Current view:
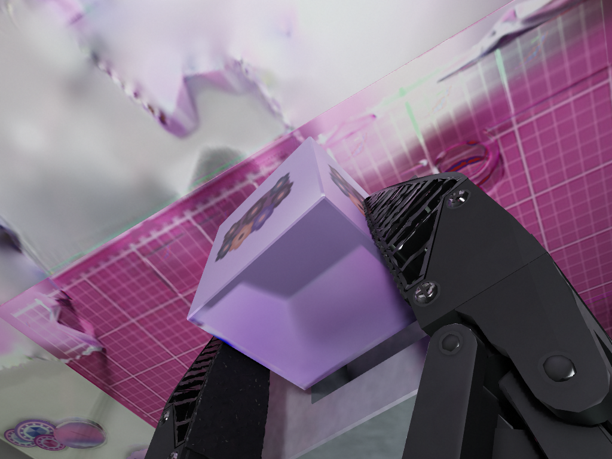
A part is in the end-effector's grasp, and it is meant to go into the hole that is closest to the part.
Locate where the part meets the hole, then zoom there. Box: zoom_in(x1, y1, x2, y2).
zoom_in(140, 129, 470, 459)
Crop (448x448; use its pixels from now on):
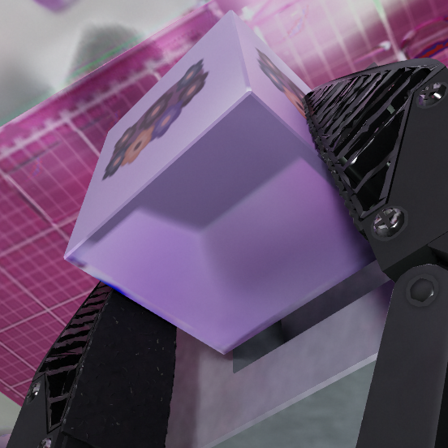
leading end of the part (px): (290, 225)
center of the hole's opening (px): (305, 235)
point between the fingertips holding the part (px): (231, 162)
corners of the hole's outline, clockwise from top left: (231, 226), (362, 126), (436, 252), (233, 374)
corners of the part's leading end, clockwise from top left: (218, 217), (341, 120), (411, 239), (226, 357)
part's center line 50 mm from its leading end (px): (183, 140)
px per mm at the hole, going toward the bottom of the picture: 2.9
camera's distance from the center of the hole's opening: 15.9 cm
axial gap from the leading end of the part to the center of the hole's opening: 7 mm
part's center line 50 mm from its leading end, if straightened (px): (183, 135)
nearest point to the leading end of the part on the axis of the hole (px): (292, 224)
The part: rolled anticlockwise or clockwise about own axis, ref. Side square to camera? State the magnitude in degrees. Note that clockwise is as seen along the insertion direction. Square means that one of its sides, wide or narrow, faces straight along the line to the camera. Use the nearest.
clockwise, 25 degrees
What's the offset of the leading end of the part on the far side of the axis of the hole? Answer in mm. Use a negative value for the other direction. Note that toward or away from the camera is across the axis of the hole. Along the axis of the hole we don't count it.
0
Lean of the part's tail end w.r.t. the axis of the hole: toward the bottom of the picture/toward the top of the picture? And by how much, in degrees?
down, 1 degree
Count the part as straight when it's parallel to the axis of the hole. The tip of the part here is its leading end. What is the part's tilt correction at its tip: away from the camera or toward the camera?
The tip needs 3° toward the camera.
